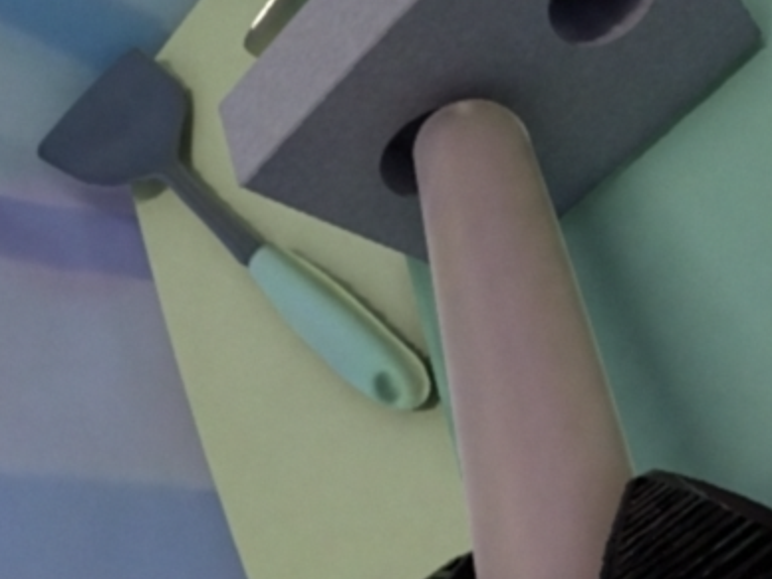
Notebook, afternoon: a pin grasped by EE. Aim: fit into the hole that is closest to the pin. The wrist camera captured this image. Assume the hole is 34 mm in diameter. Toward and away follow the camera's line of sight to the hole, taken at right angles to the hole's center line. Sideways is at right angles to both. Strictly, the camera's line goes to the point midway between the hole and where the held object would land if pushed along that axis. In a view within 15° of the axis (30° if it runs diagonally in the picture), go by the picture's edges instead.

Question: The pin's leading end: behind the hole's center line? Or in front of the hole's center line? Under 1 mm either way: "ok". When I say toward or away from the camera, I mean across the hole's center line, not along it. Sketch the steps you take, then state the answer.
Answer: Leading end at (470, 143), hole at (439, 155)
Gap along the axis ≈ 4.0 mm
Pushed straight in, it lands at (464, 133)
Its miss has a component of 6.3 px toward the viewer
Scale that way ≈ 2.48 px/mm
Offset = 6.3 / 2.48 = 2.5 mm
Answer: In front

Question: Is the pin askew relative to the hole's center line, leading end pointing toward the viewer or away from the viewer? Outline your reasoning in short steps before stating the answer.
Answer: If it were straight, the pin would be seen about 49° from end-on
It's seen about 38° from end-on
Its rear end leans 49 - 38 = 11° toward the viewer, so its leading end points away from the viewer
Answer: Away

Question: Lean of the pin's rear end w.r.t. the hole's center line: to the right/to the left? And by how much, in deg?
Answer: Left, 10 deg

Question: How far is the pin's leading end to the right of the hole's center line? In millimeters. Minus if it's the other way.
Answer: 8.8

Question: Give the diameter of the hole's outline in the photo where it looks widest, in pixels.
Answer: 124 px

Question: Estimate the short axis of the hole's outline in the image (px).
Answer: 83 px

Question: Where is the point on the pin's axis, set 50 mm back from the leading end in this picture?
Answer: (504, 281)

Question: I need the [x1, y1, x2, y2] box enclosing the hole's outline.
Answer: [379, 106, 496, 199]

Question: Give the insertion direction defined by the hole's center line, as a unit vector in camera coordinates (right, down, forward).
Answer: [-0.31, -0.68, 0.66]

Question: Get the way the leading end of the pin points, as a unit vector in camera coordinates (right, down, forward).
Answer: [-0.07, -0.64, 0.77]

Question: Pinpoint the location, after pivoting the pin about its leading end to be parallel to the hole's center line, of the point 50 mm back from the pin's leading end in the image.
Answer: (553, 287)
